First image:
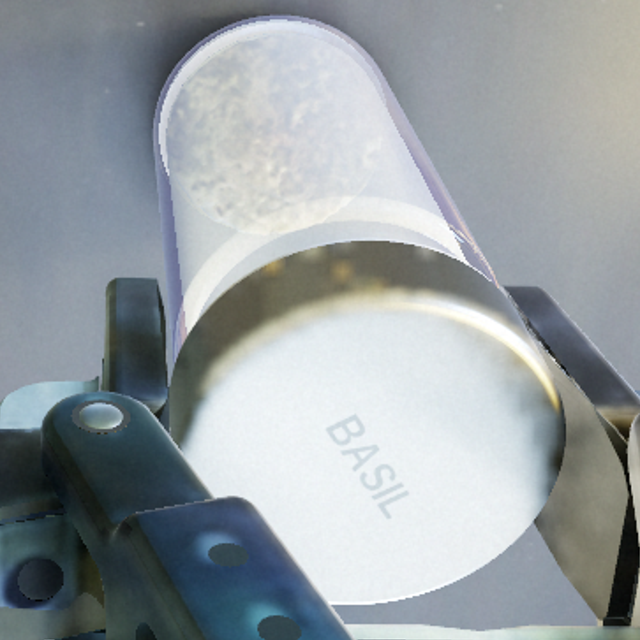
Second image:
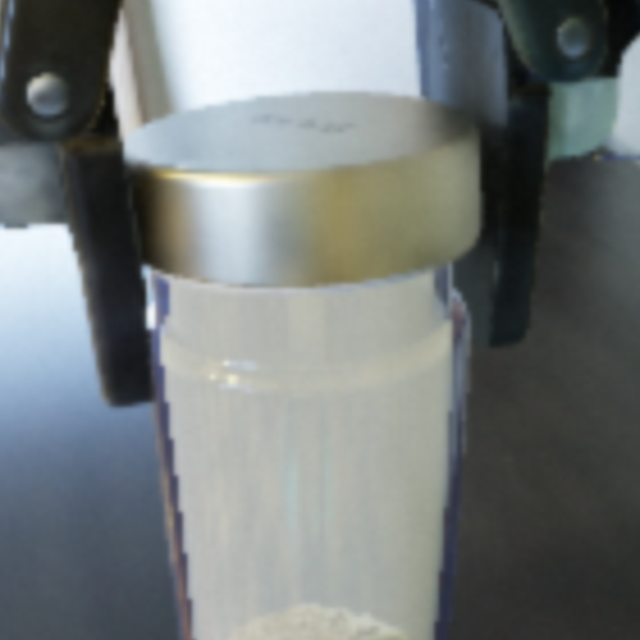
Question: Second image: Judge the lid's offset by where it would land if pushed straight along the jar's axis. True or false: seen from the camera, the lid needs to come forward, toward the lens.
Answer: False

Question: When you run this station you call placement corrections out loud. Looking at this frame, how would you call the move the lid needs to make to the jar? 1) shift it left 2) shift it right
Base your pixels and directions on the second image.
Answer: 1

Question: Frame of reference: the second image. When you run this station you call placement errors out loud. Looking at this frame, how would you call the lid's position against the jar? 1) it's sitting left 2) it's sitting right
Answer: 2

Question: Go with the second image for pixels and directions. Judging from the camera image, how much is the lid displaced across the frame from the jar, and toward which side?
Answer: 1 mm toward the right
